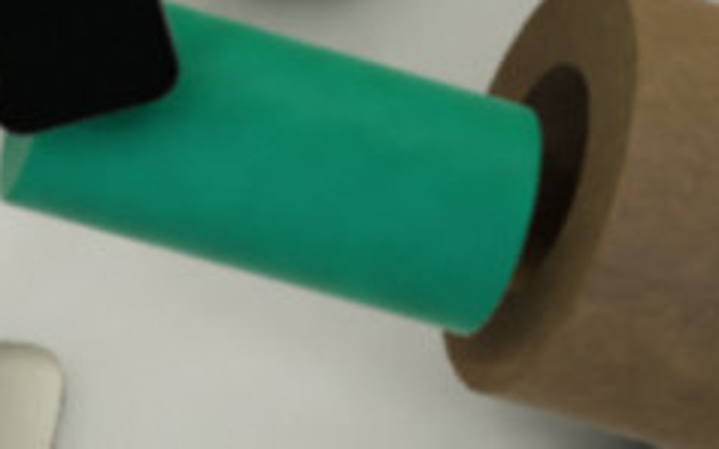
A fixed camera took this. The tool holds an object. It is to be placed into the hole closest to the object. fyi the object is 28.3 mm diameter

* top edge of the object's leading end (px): (531, 107)
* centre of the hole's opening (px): (534, 177)
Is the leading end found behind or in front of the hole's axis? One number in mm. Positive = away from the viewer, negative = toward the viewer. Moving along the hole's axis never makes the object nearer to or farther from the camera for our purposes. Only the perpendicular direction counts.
-10.7
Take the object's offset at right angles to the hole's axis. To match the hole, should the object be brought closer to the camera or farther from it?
Farther
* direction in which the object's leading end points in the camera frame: [0.95, 0.28, 0.12]
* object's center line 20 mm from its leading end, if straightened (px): (345, 175)
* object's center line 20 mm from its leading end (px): (340, 176)
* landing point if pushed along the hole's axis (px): (549, 237)
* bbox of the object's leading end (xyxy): [455, 108, 543, 336]
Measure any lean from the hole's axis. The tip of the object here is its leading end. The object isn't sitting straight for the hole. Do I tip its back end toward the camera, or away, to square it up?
Toward
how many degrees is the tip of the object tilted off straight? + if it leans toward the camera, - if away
+5°
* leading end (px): (498, 221)
